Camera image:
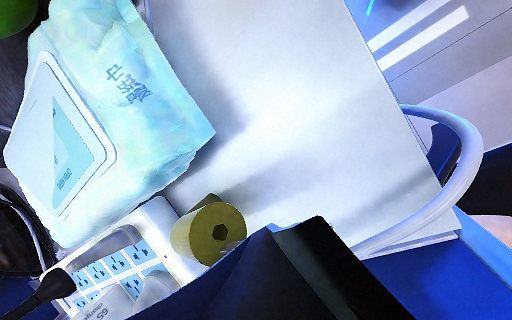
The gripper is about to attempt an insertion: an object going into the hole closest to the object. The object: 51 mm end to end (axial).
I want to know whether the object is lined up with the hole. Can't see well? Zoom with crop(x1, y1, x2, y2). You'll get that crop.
crop(170, 180, 270, 280)
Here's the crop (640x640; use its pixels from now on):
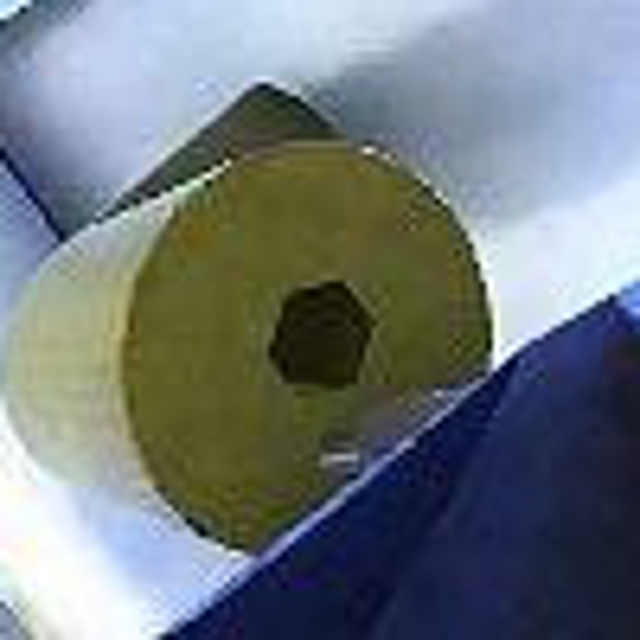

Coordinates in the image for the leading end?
(331, 453)

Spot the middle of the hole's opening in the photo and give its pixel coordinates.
(321, 338)

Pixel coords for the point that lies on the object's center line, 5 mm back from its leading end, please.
(382, 444)

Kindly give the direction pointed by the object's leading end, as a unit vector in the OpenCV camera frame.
[-0.78, 0.37, 0.50]

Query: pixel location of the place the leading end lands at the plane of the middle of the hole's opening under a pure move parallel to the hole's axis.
(317, 451)

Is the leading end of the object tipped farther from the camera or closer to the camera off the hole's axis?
closer

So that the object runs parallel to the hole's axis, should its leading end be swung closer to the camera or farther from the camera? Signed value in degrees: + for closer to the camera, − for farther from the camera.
-22
